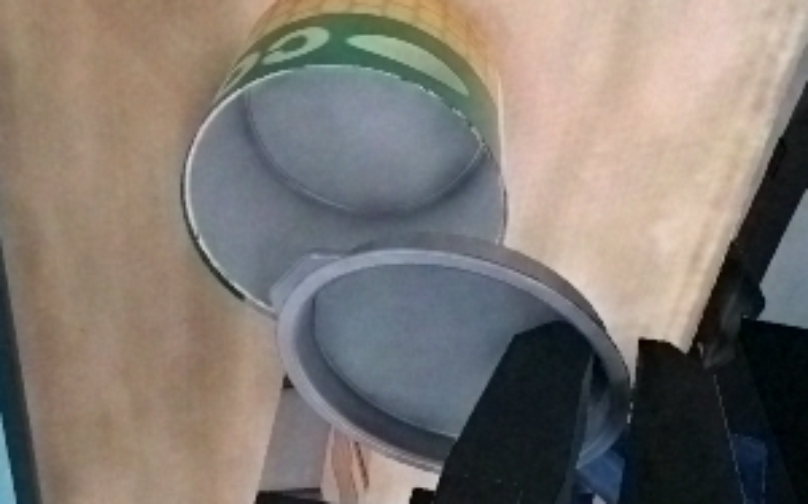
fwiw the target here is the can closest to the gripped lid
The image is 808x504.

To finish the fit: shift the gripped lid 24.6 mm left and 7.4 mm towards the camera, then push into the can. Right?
Not yet. Tilt the gripped lid's back end 10.8° right and 12.2° towards the camera, pivoting on its leading end. Then make that move, and push it straight in.
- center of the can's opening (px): (347, 210)
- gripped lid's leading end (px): (461, 344)
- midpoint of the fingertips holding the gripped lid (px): (614, 374)
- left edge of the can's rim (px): (188, 193)
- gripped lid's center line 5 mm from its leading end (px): (455, 365)
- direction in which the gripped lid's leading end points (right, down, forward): [0.19, -0.70, 0.69]
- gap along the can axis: 29.1 mm
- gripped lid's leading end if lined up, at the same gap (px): (329, 299)
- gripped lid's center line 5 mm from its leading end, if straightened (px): (461, 362)
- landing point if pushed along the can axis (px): (463, 253)
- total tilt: 16.2°
